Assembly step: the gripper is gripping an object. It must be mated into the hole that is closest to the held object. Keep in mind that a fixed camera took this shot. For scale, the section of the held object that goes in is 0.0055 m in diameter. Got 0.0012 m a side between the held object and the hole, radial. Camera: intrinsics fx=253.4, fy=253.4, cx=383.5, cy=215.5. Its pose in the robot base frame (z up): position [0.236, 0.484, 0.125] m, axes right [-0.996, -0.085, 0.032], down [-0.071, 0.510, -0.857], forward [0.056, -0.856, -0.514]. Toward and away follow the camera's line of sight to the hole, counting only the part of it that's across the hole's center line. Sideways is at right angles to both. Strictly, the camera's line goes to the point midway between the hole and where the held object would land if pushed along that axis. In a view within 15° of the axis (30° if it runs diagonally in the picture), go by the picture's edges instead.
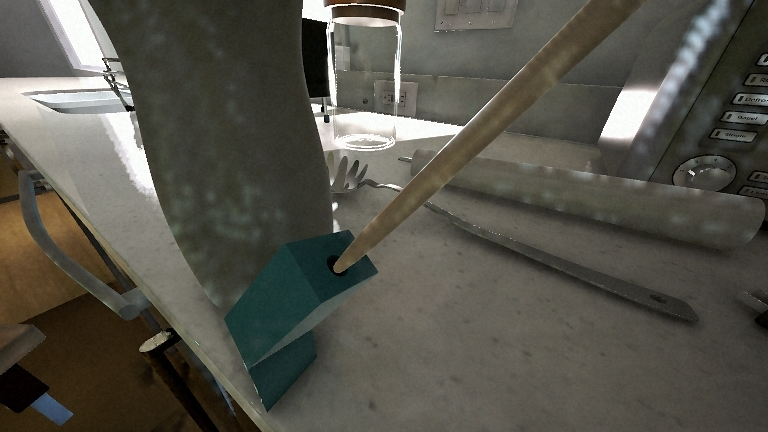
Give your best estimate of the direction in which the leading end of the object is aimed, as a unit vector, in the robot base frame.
[0.62, 0.01, -0.78]

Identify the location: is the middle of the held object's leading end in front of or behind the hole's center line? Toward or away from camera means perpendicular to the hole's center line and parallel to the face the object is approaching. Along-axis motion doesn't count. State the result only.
In front

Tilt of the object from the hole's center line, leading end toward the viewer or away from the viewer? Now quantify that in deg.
Toward, 1 degree

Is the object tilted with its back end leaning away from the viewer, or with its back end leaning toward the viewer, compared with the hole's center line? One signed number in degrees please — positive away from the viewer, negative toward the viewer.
1

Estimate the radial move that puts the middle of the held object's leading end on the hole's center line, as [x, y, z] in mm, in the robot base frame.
[-2.1, -9.7, -1.6]

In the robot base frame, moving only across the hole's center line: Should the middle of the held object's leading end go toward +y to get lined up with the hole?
No

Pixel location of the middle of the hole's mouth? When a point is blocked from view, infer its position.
(337, 265)

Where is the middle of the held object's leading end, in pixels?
(336, 270)

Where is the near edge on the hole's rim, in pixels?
(331, 271)

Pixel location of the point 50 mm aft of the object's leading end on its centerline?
(489, 123)

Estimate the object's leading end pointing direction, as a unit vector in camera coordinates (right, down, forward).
[-0.65, 0.63, 0.43]

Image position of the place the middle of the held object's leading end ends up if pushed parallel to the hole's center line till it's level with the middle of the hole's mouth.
(321, 284)
